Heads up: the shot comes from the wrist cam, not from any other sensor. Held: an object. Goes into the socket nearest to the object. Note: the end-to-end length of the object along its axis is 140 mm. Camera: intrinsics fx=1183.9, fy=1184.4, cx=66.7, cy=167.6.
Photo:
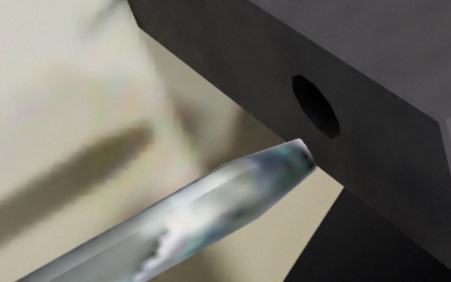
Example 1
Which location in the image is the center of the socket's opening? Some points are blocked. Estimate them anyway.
(315, 107)
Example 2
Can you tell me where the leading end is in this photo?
(308, 153)
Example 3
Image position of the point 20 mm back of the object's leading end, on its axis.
(184, 222)
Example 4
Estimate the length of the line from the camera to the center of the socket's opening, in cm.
17.3 cm
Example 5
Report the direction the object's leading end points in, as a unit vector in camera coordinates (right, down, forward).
[0.87, -0.49, -0.05]
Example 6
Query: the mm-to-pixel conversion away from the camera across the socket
2.3
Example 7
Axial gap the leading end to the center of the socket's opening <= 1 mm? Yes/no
No
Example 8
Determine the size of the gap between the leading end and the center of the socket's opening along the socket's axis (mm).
5
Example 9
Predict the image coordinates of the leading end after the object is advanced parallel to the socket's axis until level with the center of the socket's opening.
(335, 134)
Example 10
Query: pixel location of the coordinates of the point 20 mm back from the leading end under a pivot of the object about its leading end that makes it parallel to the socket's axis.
(193, 231)
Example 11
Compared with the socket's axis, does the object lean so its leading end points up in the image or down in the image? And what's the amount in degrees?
5° down
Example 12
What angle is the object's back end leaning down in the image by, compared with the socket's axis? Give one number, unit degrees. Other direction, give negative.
-5
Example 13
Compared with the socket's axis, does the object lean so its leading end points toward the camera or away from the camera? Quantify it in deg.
10° toward
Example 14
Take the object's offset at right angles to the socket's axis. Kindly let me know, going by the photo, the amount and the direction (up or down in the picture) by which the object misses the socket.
Down, 5 mm
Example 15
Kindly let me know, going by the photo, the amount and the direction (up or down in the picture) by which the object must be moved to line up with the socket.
Up, 5 mm
